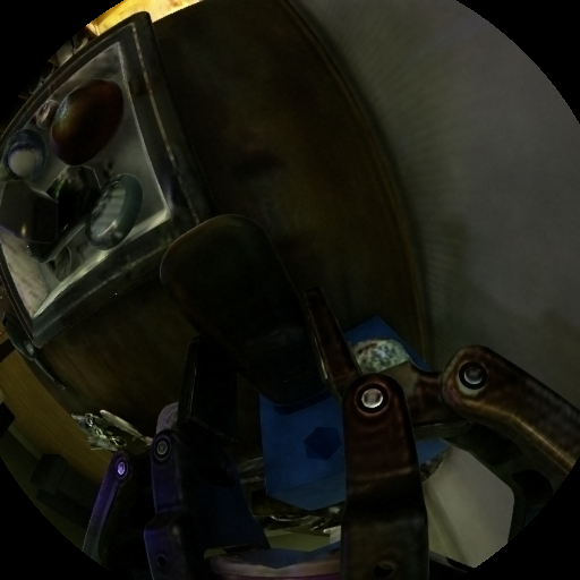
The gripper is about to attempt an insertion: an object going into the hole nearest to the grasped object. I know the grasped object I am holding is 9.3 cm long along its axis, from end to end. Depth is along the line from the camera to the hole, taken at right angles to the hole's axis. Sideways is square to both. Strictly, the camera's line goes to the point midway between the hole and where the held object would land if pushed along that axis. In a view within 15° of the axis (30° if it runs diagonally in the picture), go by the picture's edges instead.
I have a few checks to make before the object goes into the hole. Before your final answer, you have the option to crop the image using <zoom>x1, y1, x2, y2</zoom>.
<zoom>160, 230, 440, 510</zoom>
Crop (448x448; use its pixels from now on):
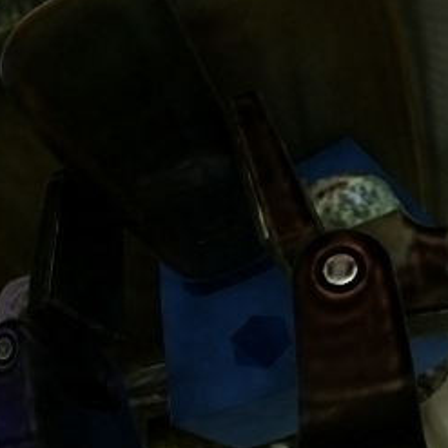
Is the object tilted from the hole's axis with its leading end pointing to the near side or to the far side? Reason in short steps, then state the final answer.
Leading end at (235, 259)
50 mm back along its center line: (162, 165)
If it were straight, that would be at (153, 142)
The difference has a component of 19.4 px to the near side
At about 1.8 px/mm, that's 19.4 / 1.8 = 10.8 mm
Its rear end leans asin(10.8 / 50) = 12° that way, so its leading end points to the far side
=> far side
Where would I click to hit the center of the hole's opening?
(236, 261)
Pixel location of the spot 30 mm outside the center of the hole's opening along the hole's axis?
(192, 200)
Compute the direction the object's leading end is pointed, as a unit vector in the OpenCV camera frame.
[0.38, 0.73, 0.56]
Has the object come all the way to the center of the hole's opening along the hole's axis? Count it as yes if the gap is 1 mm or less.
yes
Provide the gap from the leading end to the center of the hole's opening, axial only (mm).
0.9 mm
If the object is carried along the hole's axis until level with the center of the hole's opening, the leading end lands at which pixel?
(236, 261)
